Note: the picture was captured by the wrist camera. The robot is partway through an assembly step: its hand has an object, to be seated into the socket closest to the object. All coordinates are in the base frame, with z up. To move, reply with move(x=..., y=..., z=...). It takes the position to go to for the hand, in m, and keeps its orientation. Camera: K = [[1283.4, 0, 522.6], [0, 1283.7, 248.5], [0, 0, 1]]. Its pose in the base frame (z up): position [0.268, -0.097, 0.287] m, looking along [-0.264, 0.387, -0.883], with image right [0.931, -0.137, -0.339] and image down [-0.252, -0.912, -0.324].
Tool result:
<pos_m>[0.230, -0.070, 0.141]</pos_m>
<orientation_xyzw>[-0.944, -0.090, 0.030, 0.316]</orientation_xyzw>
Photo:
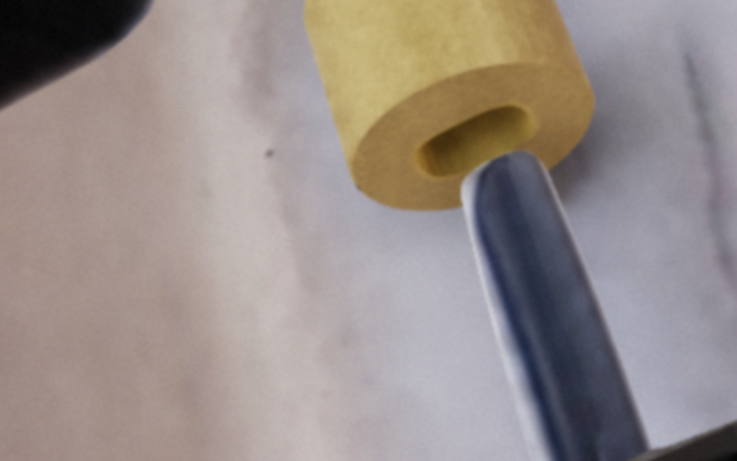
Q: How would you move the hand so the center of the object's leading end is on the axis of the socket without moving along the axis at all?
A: move(x=0.228, y=-0.070, z=0.139)
